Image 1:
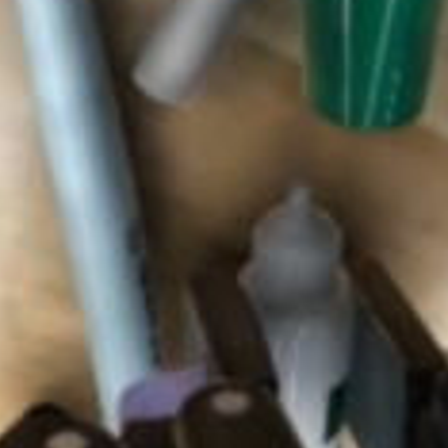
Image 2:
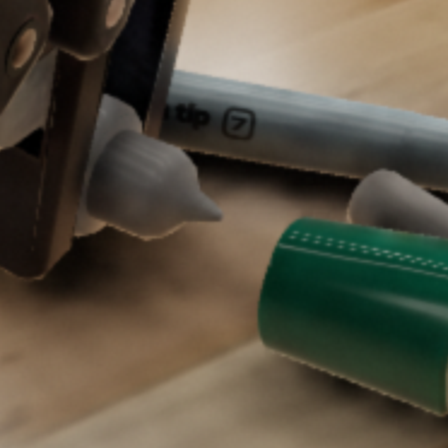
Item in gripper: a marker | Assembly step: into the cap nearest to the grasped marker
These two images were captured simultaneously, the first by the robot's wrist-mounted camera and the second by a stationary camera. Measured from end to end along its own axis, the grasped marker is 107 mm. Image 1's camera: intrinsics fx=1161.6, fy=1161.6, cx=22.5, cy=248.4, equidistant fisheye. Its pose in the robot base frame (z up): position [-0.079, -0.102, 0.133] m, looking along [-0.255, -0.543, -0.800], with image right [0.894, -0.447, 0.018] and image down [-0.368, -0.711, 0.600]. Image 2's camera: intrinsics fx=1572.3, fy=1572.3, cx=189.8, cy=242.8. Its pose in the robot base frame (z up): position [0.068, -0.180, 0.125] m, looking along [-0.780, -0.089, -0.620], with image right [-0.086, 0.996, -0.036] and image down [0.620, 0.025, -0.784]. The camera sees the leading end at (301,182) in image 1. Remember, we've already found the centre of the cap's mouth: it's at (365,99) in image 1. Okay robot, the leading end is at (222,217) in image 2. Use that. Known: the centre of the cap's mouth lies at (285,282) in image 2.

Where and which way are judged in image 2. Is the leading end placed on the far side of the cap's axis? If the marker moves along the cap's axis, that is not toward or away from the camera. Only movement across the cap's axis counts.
Yes
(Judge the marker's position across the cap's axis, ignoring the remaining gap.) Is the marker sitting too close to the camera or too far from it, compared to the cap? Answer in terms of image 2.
Too far
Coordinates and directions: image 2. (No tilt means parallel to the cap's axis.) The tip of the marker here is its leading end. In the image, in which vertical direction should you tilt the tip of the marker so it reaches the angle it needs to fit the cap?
Up
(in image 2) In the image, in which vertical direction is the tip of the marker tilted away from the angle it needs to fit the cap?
Down
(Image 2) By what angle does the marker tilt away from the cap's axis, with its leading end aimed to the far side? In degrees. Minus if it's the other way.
3
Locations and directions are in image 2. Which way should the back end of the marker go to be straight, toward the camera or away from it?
Away from the camera, by 3°.
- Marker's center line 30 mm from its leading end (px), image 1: (286,371)
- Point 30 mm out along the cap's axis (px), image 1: (347,286)
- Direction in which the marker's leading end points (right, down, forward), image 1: [-0.05, -0.87, -0.49]
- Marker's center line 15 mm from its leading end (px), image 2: (114,172)
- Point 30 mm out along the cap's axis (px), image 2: (58,215)
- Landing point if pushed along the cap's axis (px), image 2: (312,243)
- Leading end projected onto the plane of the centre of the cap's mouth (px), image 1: (305,103)
